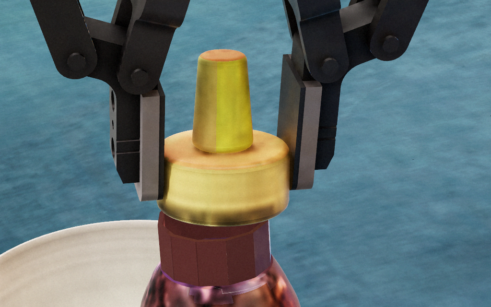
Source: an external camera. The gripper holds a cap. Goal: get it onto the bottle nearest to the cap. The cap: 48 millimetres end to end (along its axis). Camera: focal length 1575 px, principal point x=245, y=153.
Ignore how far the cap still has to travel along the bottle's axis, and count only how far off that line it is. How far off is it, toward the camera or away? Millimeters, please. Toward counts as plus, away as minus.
+2.9 mm
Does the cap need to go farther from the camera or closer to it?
Farther from the camera, by 2.9 mm.
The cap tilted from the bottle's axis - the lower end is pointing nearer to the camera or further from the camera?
Nearer
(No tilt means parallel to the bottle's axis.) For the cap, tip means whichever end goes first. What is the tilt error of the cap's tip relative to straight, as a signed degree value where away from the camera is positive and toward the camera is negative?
-5°
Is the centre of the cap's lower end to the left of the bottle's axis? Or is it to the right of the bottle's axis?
Right
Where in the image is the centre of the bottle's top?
x=213, y=216
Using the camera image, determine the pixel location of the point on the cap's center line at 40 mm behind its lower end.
x=222, y=79
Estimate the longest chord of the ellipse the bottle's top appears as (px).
111 px
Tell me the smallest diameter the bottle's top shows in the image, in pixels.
49 px
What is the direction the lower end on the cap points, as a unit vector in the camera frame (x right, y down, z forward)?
[0.00, 0.95, 0.31]
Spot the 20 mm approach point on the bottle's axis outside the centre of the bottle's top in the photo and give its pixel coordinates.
x=209, y=157
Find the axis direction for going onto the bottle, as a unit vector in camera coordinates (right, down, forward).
[0.06, 0.91, 0.40]
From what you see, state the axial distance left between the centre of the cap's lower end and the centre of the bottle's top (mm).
5.1 mm
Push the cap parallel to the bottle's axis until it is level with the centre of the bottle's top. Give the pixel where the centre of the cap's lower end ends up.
x=223, y=219
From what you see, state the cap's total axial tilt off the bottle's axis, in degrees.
6°
